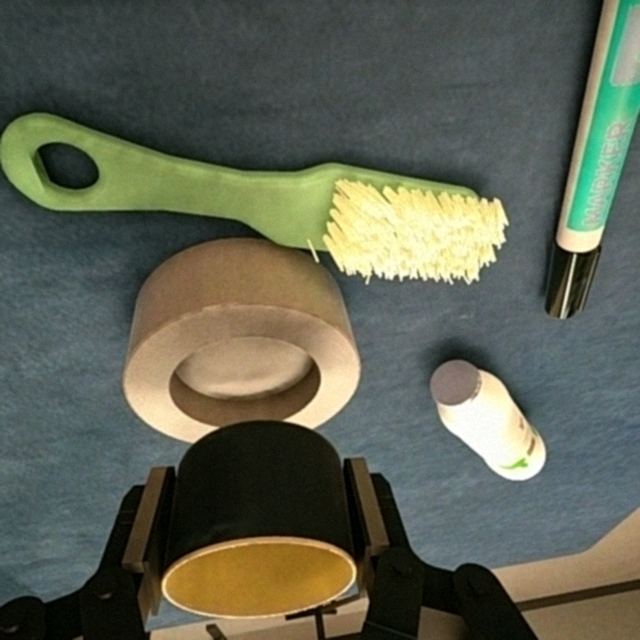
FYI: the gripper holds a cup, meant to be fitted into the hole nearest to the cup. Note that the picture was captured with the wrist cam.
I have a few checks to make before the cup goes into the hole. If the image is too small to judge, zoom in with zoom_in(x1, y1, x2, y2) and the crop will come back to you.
zoom_in(80, 280, 440, 640)
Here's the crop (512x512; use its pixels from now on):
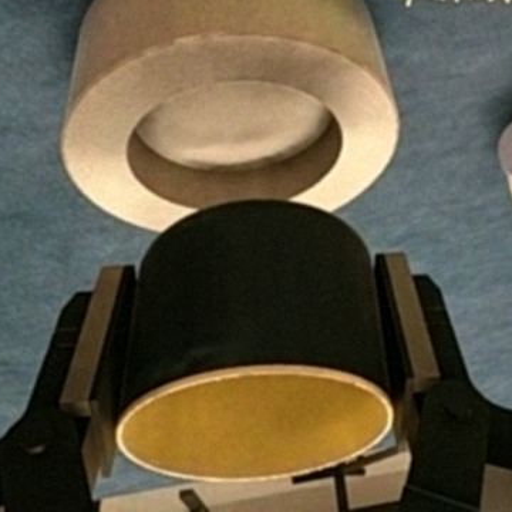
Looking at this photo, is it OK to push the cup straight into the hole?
Not yet. Tilt the cup's back end 4 degrees to the right and 4 degrees further from the camera, pivoting on its leading end. Shift the cup 3.6 mm to the left and 4.5 mm nearer to the camera. Then push it straight in.
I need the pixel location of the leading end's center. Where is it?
(258, 257)
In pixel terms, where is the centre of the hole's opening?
(237, 153)
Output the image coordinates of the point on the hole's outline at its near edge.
(232, 81)
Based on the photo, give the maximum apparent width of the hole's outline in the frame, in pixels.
218 px
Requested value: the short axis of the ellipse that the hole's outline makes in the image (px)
130 px
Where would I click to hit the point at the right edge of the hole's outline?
(342, 144)
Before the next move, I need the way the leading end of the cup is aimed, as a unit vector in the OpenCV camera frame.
[-0.10, -0.65, 0.75]
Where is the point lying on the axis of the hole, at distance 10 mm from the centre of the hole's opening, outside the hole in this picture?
(239, 183)
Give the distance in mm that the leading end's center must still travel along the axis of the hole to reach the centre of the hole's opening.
29.9 mm
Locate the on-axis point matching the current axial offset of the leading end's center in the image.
(243, 250)
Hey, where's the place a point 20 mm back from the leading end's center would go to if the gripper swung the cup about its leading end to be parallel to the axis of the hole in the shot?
(263, 336)
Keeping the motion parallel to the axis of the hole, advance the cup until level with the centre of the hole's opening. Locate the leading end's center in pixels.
(251, 161)
